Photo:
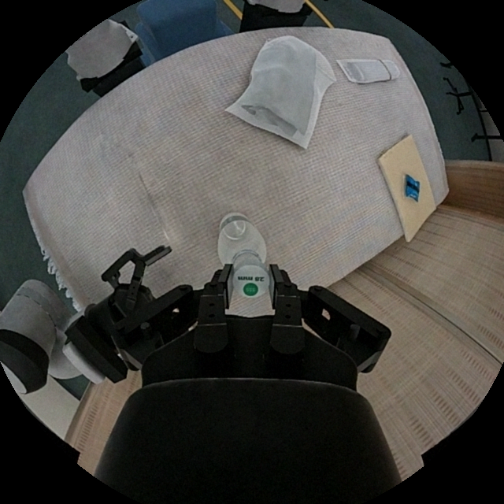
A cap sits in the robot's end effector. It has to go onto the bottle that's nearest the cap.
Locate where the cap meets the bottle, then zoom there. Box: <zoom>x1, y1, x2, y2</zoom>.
<zoom>200, 240, 300, 340</zoom>
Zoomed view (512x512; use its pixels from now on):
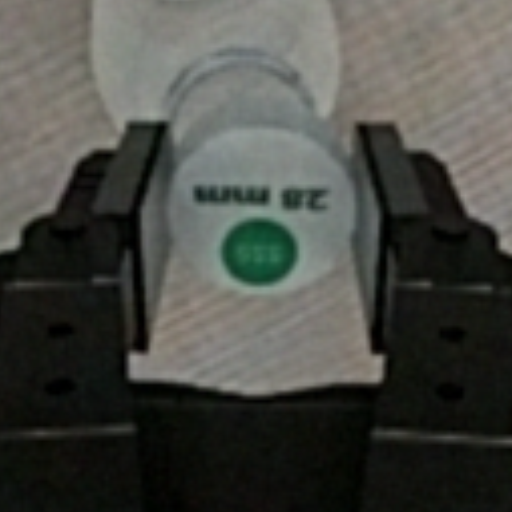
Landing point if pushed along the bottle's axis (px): [248, 145]
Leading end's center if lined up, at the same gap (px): [260, 192]
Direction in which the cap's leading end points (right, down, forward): [0.00, -0.28, 0.96]
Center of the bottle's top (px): [248, 157]
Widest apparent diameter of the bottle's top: 141 px
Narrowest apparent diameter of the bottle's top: 128 px
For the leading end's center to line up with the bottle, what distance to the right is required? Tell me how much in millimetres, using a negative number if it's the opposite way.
-0.7
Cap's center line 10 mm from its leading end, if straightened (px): [270, 205]
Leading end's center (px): [261, 179]
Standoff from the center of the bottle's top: 15.8 mm
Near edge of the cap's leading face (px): [232, 96]
